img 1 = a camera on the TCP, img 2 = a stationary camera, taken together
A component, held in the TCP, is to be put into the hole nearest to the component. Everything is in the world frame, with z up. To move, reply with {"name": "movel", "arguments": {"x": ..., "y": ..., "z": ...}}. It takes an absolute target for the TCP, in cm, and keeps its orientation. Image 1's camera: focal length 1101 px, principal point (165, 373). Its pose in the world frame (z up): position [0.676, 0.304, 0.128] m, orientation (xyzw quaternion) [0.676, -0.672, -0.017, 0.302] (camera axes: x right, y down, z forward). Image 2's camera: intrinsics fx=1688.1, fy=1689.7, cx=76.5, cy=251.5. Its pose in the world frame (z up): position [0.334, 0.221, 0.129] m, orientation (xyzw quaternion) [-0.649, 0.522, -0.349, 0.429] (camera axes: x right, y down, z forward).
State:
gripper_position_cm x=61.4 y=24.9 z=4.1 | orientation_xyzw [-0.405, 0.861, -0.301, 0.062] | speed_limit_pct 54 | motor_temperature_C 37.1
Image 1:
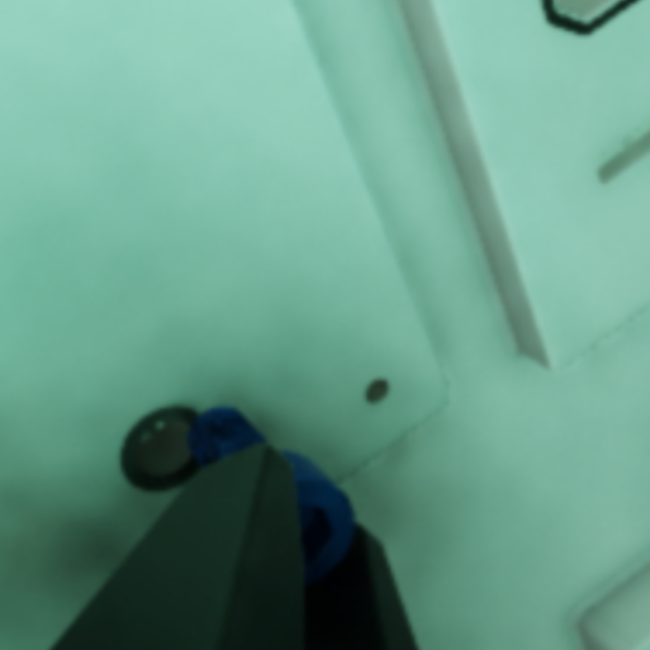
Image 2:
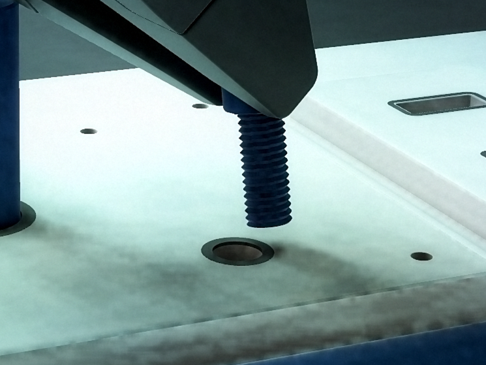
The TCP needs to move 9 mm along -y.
{"name": "movel", "arguments": {"x": 61.4, "y": 24.0, "z": 4.1}}
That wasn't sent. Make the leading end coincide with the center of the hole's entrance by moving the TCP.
{"name": "movel", "arguments": {"x": 61.0, "y": 25.4, "z": 3.7}}
